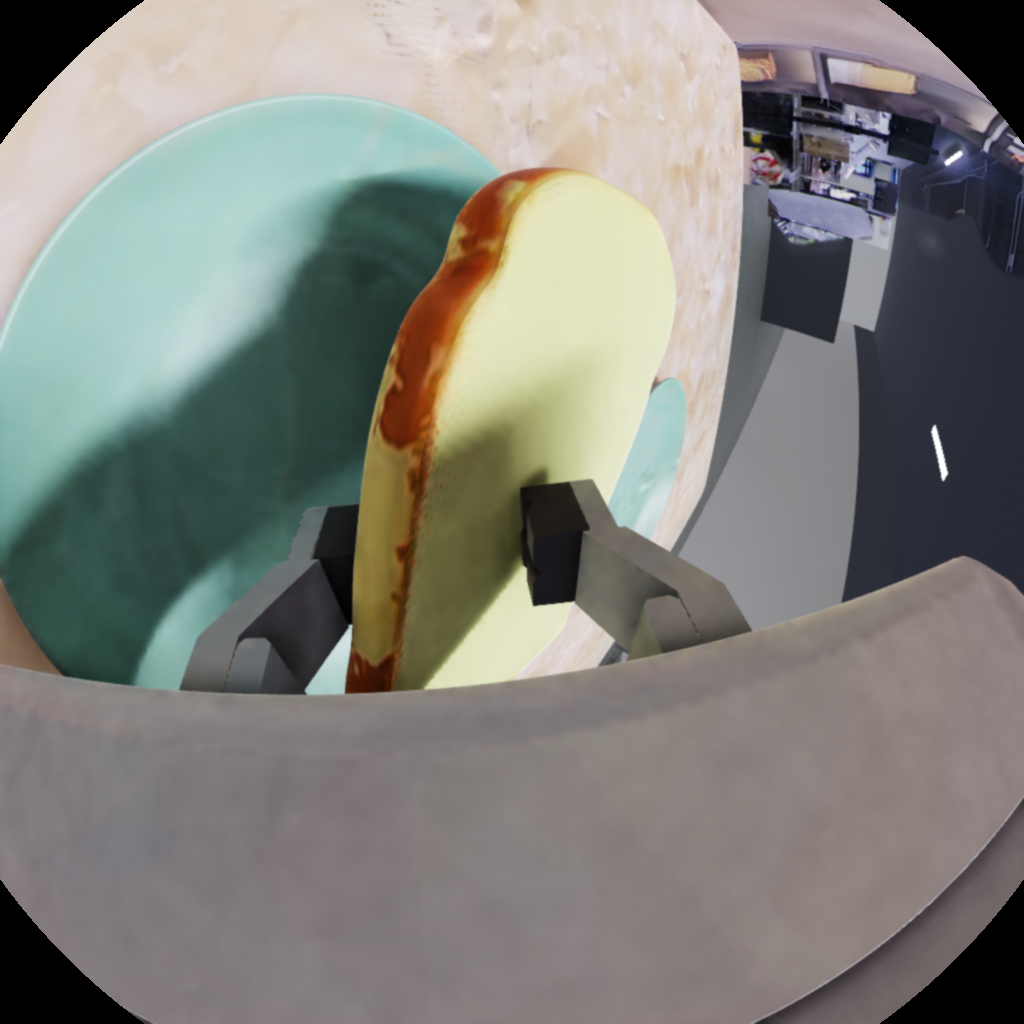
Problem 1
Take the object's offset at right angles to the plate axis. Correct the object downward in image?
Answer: Yes

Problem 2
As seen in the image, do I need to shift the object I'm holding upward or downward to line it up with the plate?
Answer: downward

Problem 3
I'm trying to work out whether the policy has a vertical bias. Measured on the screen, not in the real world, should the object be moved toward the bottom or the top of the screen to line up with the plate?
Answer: Bottom

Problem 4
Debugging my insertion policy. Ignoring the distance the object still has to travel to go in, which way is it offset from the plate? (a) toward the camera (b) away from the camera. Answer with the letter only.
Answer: b

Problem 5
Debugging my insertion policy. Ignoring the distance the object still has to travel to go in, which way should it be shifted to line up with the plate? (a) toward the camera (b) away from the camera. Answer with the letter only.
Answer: a

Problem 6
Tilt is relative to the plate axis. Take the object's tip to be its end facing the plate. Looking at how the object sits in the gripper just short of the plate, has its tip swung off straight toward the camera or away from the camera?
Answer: Its tip has swung 3.6° toward the camera.

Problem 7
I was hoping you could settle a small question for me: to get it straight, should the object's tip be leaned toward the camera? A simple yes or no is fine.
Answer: No

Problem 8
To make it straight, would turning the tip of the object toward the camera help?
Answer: No
